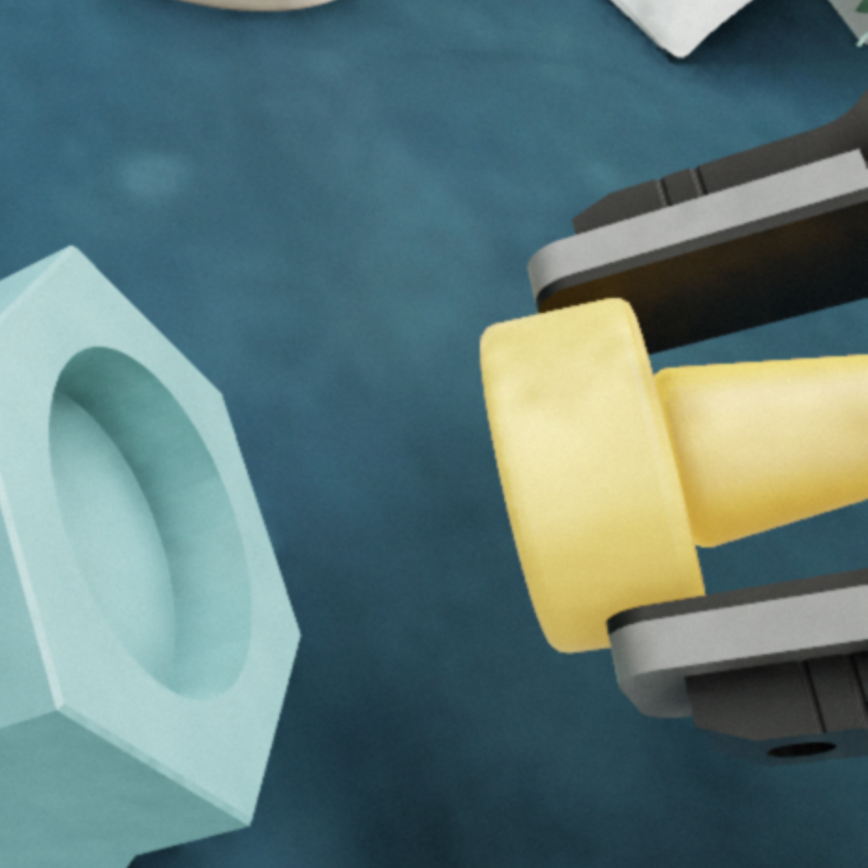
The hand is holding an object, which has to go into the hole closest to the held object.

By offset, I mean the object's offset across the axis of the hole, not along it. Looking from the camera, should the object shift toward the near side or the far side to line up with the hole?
Near side
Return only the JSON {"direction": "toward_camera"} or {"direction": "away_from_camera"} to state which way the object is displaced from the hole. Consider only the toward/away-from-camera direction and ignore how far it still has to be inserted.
{"direction": "away_from_camera"}
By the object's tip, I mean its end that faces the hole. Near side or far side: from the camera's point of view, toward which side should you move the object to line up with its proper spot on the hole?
Near side
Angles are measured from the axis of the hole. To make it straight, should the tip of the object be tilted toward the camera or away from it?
The tip should be tilted 6° away from the camera.
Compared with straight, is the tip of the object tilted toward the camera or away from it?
The tip is tilted 6° toward the camera.
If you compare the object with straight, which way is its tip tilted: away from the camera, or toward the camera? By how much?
Toward the camera, 6 degrees
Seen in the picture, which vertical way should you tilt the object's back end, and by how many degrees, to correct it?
Up, 9°
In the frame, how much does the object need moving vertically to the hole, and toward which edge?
11.0 mm, toward the top edge
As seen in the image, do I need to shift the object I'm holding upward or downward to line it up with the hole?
upward
